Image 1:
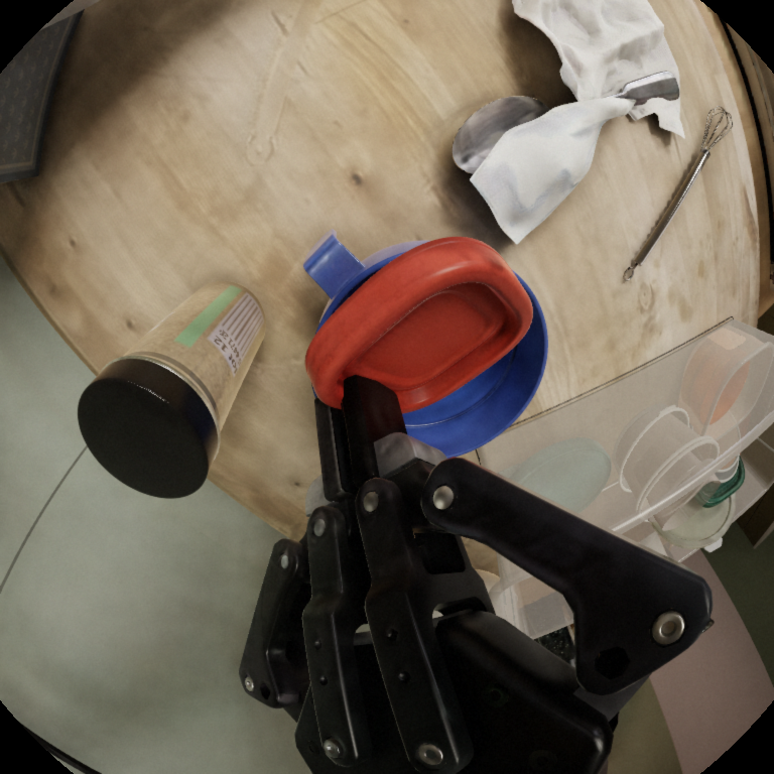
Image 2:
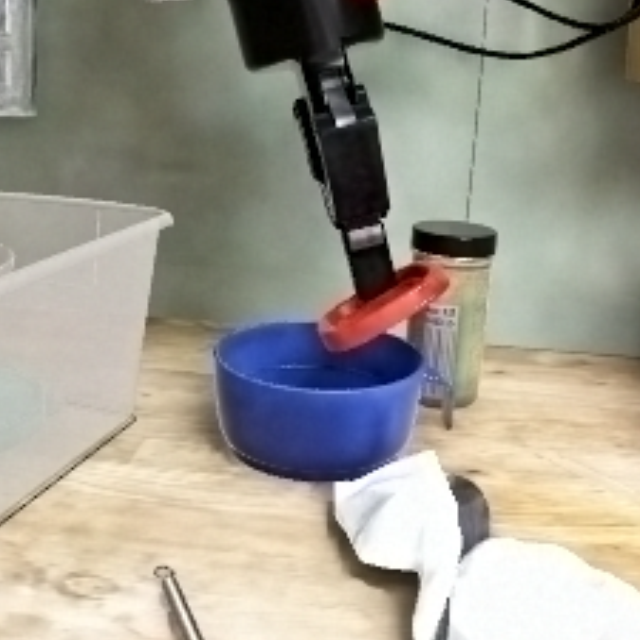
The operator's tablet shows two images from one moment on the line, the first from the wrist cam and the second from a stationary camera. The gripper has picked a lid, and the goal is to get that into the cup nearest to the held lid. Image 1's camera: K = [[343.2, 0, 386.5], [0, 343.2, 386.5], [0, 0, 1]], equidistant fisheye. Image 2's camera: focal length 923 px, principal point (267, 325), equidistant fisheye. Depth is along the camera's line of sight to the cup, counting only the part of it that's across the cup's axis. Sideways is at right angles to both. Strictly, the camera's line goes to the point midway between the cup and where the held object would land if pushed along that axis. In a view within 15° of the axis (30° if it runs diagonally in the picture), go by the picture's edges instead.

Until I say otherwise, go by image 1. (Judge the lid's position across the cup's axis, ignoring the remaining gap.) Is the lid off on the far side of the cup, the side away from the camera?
No
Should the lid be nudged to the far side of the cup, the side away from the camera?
Yes
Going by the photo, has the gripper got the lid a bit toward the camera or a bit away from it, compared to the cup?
A bit toward the camera, 31.2 mm.
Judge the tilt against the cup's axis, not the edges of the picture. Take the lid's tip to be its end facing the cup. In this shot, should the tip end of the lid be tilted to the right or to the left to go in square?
It should be tilted to the right.
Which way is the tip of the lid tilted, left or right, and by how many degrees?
Left, 3 degrees
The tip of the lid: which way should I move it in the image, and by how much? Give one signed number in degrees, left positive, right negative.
-3°
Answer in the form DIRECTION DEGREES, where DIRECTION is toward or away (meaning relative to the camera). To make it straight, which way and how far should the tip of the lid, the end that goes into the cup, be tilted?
away 33
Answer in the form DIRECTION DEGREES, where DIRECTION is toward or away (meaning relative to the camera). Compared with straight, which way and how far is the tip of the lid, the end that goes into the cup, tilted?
toward 33
